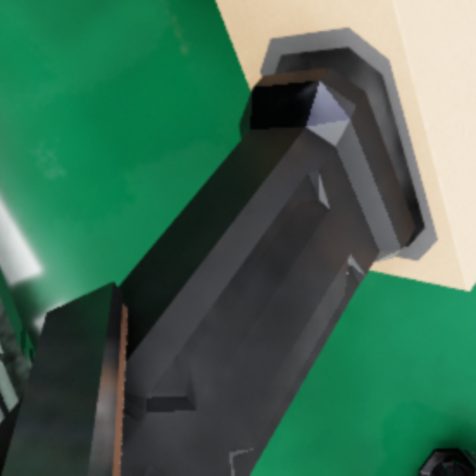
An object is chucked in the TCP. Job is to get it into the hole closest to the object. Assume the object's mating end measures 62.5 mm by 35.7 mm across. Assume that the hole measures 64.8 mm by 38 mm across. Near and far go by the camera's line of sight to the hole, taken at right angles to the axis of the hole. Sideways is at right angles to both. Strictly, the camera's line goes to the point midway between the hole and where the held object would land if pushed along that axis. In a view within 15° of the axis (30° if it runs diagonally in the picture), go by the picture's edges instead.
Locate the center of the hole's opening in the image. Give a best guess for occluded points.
[346, 153]
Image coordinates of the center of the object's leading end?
[335, 162]
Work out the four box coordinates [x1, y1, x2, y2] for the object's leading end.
[255, 66, 416, 242]
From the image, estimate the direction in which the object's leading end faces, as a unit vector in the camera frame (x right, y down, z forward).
[0.55, -0.67, 0.49]
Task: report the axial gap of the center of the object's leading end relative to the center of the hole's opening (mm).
5.2 mm
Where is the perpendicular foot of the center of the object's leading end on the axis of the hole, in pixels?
[336, 163]
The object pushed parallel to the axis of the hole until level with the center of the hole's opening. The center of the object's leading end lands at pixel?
[345, 153]
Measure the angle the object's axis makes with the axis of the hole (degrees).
8°
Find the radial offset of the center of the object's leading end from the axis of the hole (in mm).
0.3 mm
